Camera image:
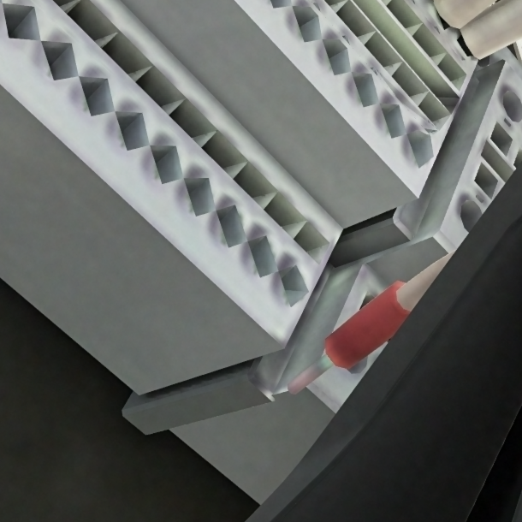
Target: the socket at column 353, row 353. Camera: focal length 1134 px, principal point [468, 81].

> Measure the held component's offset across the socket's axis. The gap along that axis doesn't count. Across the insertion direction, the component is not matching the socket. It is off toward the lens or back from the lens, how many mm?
Toward the lens, 20 mm.
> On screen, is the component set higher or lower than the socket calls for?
lower
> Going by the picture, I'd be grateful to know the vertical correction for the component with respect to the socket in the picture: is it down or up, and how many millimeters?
Up, 2 mm
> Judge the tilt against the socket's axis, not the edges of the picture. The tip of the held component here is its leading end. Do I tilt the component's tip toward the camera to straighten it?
Yes.
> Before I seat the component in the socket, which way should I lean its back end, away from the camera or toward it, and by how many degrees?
Away from the camera, by 2.9 degrees.
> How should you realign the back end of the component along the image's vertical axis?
Tilt it down
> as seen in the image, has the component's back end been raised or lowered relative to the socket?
it's been raised.
